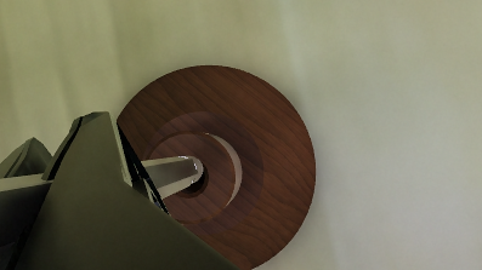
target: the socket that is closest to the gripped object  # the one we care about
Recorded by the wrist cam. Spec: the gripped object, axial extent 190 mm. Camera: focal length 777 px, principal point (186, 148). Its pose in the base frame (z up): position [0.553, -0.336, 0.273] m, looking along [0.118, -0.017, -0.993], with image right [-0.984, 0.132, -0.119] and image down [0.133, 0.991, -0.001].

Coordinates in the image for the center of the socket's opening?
(188, 177)
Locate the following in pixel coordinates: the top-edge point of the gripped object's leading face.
(191, 156)
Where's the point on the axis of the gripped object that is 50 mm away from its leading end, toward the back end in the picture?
(164, 176)
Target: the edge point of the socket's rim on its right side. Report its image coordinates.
(206, 177)
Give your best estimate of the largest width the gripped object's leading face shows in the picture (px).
24 px
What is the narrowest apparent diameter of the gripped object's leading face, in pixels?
24 px
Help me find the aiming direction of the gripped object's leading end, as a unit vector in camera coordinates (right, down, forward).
[0.12, -0.01, 0.99]
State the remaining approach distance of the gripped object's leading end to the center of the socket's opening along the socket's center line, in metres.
Hard to tell from nearly end-on: probably 0.0000 to 0.0100 m. A side view would settle it.
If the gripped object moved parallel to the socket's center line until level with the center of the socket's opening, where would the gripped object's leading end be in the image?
(191, 168)
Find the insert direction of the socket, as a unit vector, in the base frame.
[0.00, 0.00, -1.00]
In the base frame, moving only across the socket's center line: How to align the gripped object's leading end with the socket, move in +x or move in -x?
+x
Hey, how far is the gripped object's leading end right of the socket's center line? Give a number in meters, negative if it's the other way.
+0.0010
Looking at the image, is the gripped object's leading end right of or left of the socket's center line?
Right
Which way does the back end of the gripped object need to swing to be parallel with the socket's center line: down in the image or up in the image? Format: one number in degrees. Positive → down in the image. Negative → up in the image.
0
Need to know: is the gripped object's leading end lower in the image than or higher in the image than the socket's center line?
Higher
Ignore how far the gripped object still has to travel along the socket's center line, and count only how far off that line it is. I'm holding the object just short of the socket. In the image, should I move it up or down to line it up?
down
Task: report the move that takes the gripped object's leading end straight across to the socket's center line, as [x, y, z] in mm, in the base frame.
[1.3, 2.2, 0.0]
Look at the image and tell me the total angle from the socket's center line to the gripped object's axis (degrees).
0 deg
